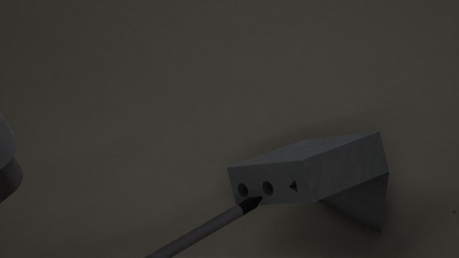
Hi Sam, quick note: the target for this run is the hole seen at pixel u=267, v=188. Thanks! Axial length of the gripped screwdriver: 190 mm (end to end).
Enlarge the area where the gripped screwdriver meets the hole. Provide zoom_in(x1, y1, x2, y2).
zoom_in(180, 118, 320, 258)
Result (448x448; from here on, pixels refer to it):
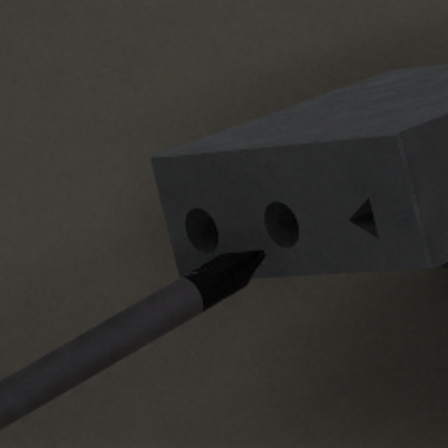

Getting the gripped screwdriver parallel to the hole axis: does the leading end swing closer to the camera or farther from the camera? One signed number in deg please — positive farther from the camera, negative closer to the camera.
+8

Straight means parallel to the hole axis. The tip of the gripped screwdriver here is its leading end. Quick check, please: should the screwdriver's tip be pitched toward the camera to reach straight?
No

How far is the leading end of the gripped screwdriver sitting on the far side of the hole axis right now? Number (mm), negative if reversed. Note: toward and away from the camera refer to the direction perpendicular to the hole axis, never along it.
-5

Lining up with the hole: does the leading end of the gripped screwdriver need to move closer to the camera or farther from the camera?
farther

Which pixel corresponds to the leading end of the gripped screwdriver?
(263, 253)

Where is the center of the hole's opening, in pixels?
(281, 224)

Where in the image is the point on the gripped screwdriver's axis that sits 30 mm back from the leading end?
(69, 364)

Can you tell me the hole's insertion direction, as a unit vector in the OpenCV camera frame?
[0.73, -0.24, 0.64]

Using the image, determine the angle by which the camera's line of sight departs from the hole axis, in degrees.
49°

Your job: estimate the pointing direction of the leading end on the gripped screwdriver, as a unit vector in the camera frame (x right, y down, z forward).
[0.75, -0.39, 0.53]

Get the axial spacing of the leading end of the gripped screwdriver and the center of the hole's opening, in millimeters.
9 mm

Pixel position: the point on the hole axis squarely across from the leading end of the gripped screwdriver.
(229, 245)

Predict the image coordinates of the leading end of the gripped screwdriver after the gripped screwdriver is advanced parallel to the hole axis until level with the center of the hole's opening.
(315, 233)
